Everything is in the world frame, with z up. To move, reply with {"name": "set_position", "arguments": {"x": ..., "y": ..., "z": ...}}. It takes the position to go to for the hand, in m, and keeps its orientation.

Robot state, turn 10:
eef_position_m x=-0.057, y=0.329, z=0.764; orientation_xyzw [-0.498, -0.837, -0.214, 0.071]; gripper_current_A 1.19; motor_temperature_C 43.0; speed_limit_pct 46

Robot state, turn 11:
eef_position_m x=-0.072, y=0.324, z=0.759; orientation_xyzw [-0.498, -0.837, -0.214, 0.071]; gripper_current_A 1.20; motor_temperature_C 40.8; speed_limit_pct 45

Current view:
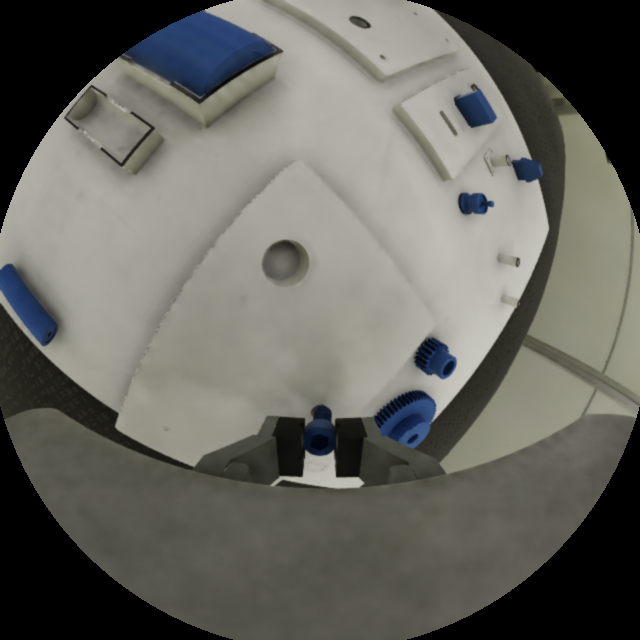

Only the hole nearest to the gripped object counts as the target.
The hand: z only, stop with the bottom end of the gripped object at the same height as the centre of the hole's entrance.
{"name": "set_position", "arguments": {"x": -0.072, "y": 0.324, "z": 0.754}}
